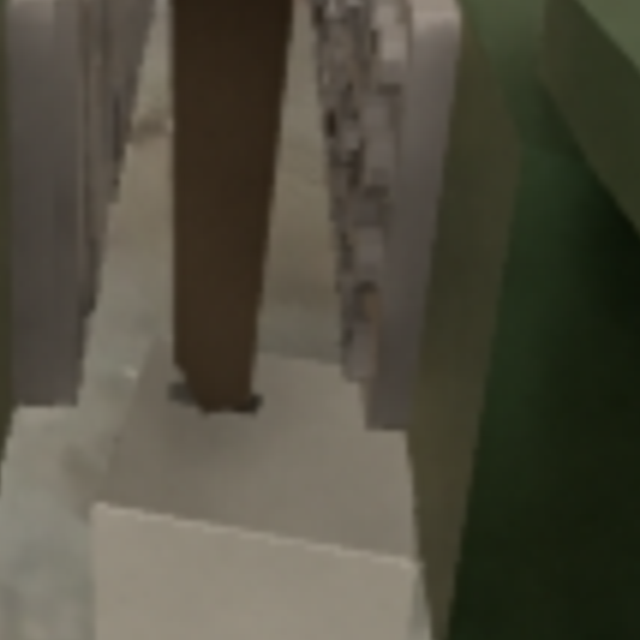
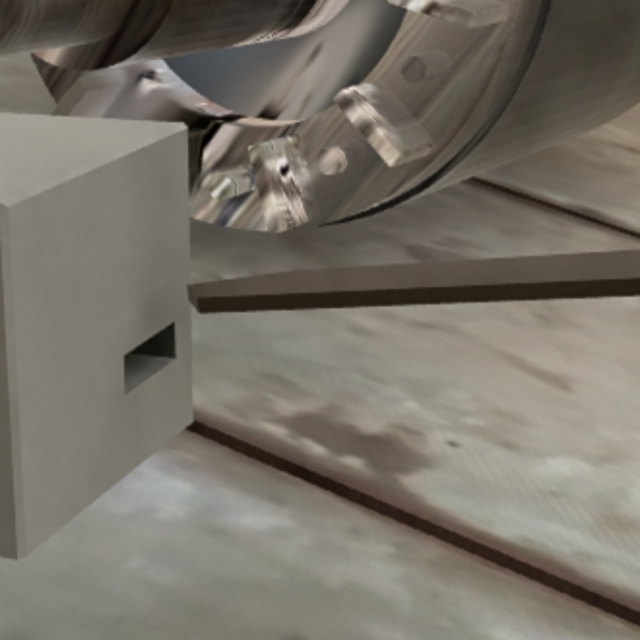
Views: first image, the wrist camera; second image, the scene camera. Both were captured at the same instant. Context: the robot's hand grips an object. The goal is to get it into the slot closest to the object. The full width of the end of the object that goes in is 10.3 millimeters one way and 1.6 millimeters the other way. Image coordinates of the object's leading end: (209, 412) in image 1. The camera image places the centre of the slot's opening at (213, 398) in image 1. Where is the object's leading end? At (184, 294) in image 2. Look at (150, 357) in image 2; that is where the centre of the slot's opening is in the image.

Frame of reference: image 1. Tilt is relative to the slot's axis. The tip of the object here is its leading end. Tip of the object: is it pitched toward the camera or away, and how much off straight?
Away, 9°
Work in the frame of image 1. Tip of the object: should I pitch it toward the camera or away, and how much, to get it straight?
Toward, 9°
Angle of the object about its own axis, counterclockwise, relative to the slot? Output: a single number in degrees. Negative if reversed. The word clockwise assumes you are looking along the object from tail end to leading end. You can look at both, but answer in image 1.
-1
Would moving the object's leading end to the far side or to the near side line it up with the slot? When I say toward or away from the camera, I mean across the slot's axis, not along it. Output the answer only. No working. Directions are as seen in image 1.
far side
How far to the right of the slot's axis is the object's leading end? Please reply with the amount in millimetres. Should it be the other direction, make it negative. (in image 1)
0
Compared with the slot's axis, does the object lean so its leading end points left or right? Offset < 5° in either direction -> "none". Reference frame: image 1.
none
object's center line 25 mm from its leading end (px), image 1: (216, 277)
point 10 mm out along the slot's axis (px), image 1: (215, 340)
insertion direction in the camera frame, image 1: [0.00, 0.86, 0.51]
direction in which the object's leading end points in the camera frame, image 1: [-0.01, 0.78, 0.63]
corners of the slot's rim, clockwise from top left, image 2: (123, 355), (175, 321), (175, 358), (124, 395)
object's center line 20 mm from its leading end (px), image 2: (373, 284)
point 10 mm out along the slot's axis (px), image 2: (242, 367)
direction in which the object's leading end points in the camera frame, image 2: [-0.89, 0.02, 0.45]
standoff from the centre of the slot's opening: 4 mm
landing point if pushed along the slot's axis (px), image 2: (145, 290)
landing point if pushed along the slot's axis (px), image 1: (208, 436)
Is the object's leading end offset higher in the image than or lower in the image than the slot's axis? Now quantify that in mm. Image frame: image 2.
7 mm higher
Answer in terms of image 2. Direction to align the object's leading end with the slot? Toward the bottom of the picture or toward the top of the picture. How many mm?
7 mm down
